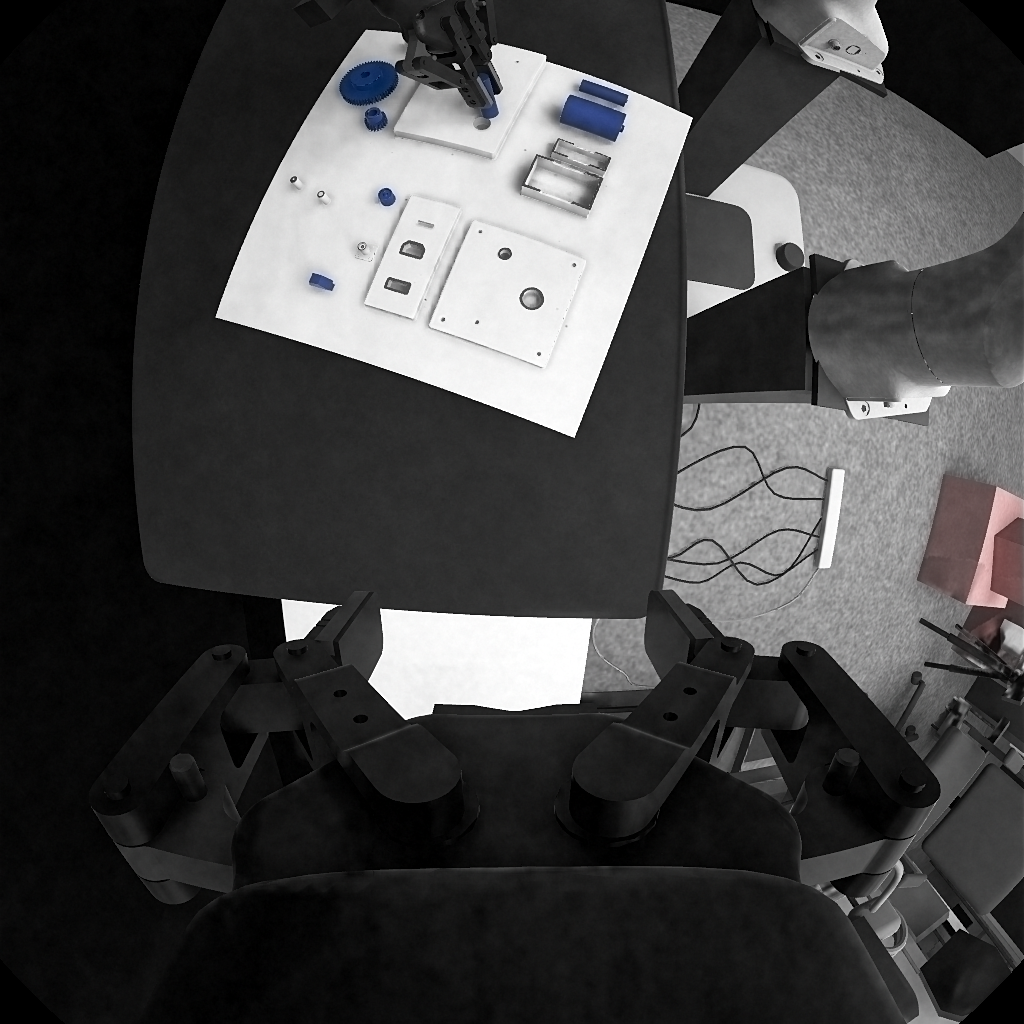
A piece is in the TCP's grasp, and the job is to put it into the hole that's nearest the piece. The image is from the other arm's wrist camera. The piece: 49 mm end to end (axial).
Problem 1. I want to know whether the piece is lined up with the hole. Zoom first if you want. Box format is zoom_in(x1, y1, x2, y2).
zoom_in(440, 70, 540, 170)
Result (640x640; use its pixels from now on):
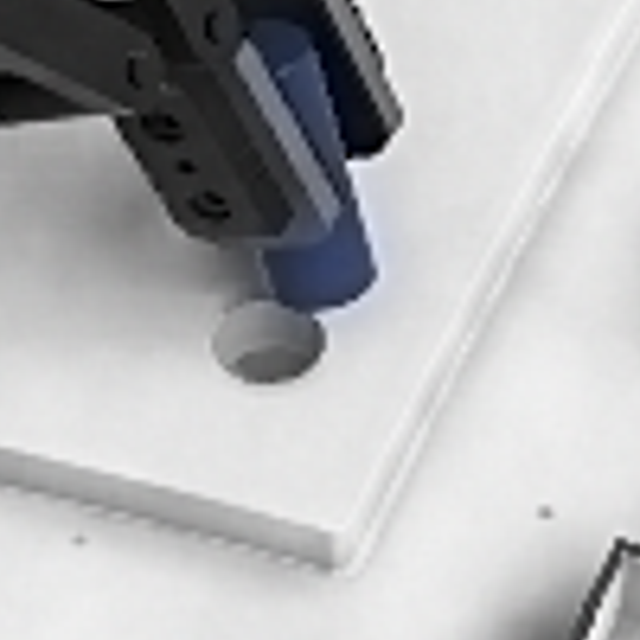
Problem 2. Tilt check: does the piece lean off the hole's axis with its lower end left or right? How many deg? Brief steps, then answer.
Lower end at (323, 281)
10 mm back along its center line: (309, 236)
If it were straight, that would be at (322, 244)
The difference has a component of 12.0 px left
At about 6.91 px/mm, that's 12.0 / 6.91 = 1.7 mm
Its top leans asin(1.7 / 10) = 10° that way, so its lower end points right
Final answer: Right, 10 degrees
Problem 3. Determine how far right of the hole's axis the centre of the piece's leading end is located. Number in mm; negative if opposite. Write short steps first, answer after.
Lower end at (323, 281), hole at (268, 341)
Gap along the axis ≈ 7.6 mm
Pushed straight in, it lands at (324, 308)
Its miss has a component of 57.8 px right
Scale that way ≈ 6.7 px/mm
Offset = 57.8 / 6.7 = 8.6 mm
Final answer: +8.6
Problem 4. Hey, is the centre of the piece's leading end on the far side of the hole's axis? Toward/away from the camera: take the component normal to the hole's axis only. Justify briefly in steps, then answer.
Lower end at (323, 281), hole at (268, 341)
Gap along the axis ≈ 7.6 mm
Pushed straight in, it lands at (324, 308)
Its miss has a component of 30.4 px away from the camera
Scale that way ≈ 4.82 px/mm
Offset = 30.4 / 4.82 = 6.3 mm
Final answer: Yes
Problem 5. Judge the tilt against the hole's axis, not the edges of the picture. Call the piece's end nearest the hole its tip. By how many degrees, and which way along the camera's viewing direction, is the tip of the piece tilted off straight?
13° toward the camera
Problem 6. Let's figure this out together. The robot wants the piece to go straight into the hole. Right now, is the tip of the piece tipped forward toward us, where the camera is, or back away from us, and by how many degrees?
Forward toward us, 13 degrees.
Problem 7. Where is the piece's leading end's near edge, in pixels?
(323, 313)
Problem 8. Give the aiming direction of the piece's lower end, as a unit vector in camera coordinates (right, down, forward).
[0.16, 0.00, 0.99]
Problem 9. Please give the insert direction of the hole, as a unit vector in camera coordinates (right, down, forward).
[-0.02, -0.21, 0.98]
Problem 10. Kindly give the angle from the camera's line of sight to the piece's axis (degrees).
50 degrees
